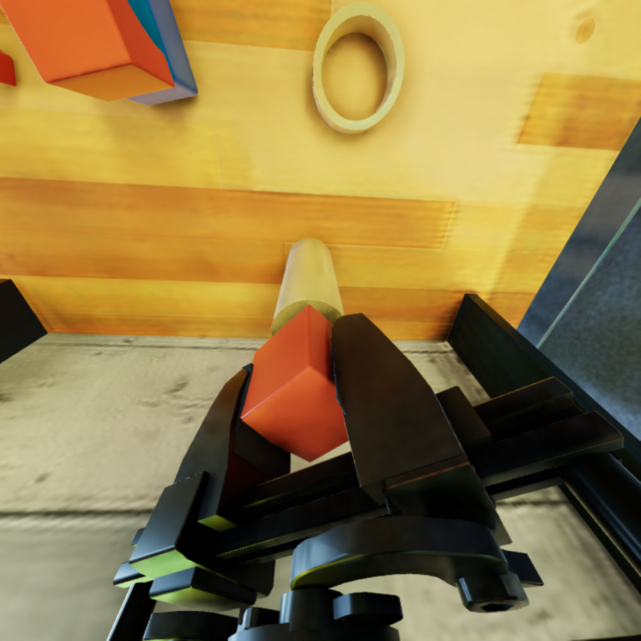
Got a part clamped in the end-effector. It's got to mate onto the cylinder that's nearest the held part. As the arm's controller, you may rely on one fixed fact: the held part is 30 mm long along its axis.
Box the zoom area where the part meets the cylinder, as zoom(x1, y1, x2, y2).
zoom(230, 280, 420, 470)
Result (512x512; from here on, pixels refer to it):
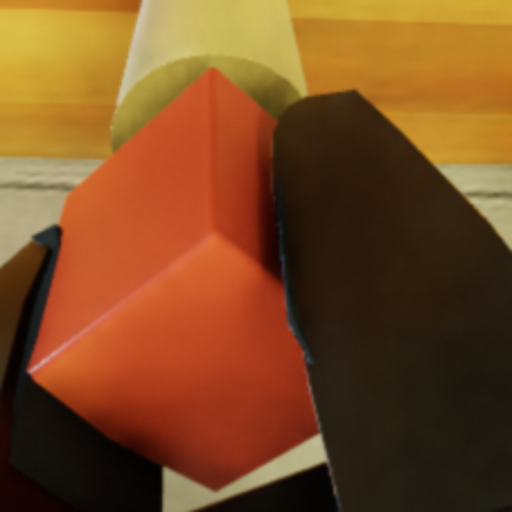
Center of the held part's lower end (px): [215, 193]
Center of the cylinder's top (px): [214, 144]
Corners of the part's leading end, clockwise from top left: [65, 194], [212, 62], [362, 193], [216, 297]
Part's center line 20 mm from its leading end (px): [214, 304]
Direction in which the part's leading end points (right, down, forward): [-0.03, -0.53, 0.85]
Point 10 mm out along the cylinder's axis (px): [213, 189]
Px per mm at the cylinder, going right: 7.1
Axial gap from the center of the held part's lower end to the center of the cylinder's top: 4.7 mm
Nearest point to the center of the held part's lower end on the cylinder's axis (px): [213, 164]
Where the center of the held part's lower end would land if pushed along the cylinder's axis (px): [215, 173]
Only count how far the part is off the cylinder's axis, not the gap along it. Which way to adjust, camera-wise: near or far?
Near.
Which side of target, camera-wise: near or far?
Far.
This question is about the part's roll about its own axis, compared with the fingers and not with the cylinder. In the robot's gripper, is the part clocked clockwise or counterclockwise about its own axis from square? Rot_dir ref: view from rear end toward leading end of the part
Counterclockwise
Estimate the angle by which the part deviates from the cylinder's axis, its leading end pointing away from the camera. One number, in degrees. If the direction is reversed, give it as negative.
1
